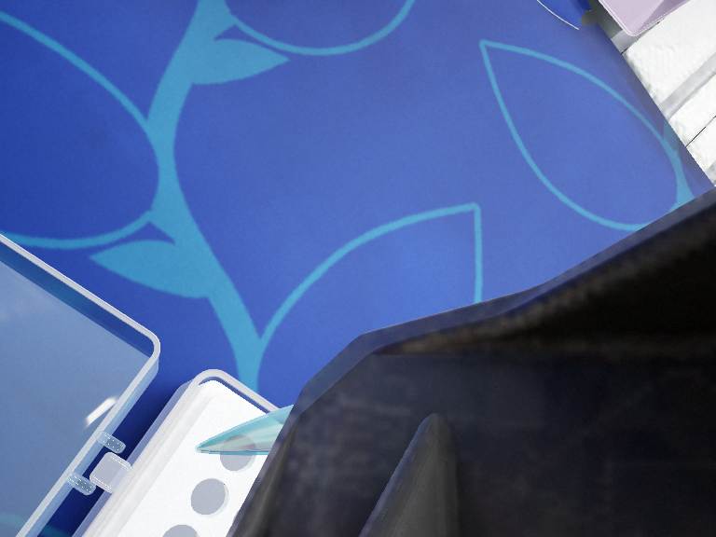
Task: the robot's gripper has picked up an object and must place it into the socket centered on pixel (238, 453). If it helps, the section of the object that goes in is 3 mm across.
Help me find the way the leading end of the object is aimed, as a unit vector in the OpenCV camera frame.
[-0.53, 0.30, 0.79]
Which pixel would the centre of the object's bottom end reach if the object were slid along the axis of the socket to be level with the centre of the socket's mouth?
[194, 446]
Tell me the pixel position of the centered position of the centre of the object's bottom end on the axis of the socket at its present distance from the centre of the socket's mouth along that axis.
[243, 456]
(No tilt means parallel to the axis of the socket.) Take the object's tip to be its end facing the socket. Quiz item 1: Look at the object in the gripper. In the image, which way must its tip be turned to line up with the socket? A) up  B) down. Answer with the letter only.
A
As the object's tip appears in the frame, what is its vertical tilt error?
Tip tilted down
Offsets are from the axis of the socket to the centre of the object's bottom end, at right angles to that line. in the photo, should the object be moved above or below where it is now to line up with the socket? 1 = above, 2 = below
2
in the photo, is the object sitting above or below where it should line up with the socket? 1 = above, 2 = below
1
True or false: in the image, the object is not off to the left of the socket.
False
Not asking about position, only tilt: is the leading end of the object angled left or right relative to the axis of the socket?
left
